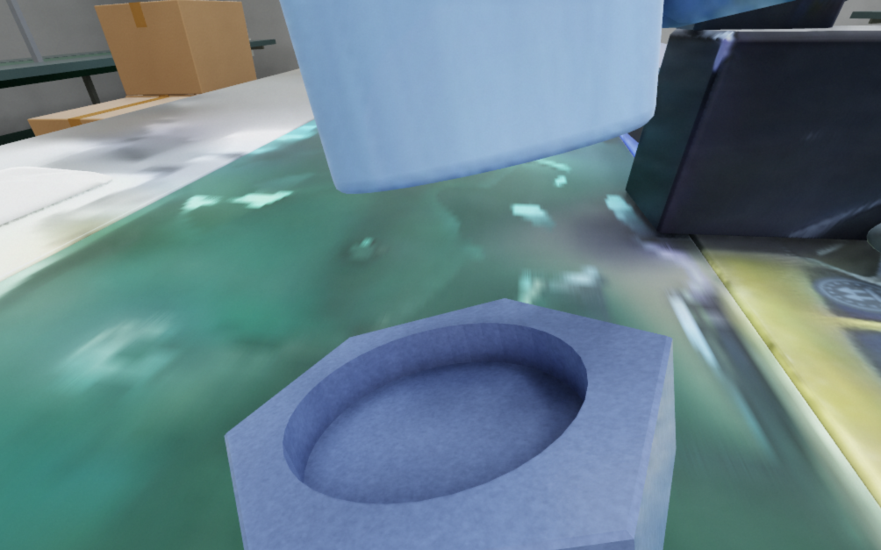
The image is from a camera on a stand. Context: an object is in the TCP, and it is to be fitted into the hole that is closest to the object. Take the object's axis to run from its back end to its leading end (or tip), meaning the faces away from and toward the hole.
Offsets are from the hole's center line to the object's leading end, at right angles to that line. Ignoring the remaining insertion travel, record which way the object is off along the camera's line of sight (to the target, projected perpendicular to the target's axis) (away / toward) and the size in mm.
Away, 12.0 mm

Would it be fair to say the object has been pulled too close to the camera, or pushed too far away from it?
pushed

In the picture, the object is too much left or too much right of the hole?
Too much right

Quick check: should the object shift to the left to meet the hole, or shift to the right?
It should shift to the left.

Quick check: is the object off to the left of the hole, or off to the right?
It's off to the right.

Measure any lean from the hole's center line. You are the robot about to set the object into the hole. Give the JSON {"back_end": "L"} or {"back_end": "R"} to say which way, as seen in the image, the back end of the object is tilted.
{"back_end": "R"}

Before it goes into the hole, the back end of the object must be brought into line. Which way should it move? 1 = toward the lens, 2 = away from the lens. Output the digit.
2

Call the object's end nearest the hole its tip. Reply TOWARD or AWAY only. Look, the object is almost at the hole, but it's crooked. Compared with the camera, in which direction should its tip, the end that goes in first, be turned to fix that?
TOWARD
